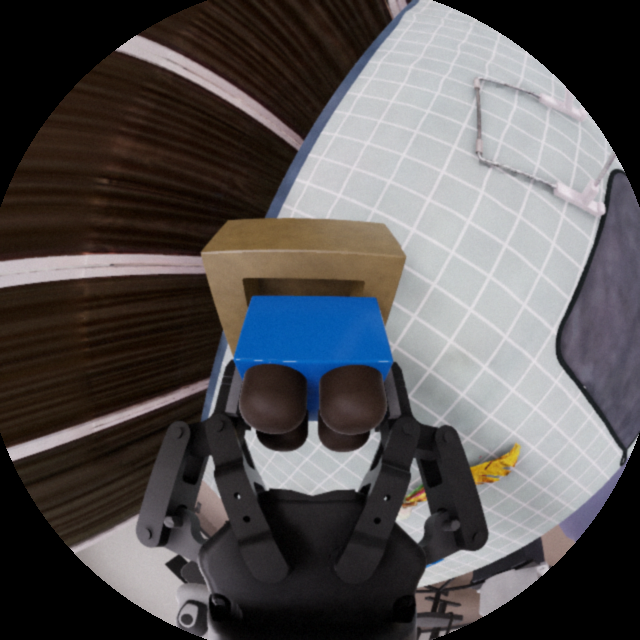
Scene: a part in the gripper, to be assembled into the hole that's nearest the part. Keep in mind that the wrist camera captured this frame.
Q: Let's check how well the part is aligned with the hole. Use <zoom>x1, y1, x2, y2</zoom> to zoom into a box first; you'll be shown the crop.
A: <zoom>200, 210, 440, 450</zoom>
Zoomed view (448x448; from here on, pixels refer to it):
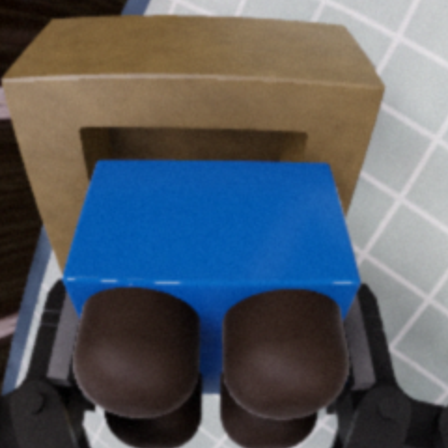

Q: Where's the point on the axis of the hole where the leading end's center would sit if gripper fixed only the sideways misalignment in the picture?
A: x=191, y=232

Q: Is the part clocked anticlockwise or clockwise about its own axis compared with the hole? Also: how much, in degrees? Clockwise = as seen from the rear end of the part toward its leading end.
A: Anticlockwise, 1°

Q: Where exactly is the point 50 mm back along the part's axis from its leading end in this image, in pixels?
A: x=210, y=396

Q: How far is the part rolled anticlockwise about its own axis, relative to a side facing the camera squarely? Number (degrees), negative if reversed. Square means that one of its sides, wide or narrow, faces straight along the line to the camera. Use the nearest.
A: 0

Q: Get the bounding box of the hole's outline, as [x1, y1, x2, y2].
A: [78, 127, 308, 273]

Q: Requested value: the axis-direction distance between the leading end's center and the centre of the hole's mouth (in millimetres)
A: 8.9 mm

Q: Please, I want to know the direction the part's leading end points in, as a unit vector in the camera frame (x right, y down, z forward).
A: [-0.01, -0.70, 0.71]

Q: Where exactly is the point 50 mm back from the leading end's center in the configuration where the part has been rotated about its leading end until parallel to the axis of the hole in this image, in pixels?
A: x=212, y=395

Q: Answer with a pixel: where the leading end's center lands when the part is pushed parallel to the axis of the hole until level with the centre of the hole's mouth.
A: x=212, y=218

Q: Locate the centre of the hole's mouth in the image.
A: x=192, y=211

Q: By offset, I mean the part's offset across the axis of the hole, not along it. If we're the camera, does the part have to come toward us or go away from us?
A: toward us

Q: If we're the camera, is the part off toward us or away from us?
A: away from us

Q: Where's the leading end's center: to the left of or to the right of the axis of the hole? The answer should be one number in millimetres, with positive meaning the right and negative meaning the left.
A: 6.4

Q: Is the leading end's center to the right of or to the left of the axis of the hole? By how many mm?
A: Right, 6.4 mm

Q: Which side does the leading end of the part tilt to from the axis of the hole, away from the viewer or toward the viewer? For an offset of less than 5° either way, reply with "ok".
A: ok

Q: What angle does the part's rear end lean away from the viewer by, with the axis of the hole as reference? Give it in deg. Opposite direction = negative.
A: 1

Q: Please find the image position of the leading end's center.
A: x=212, y=239
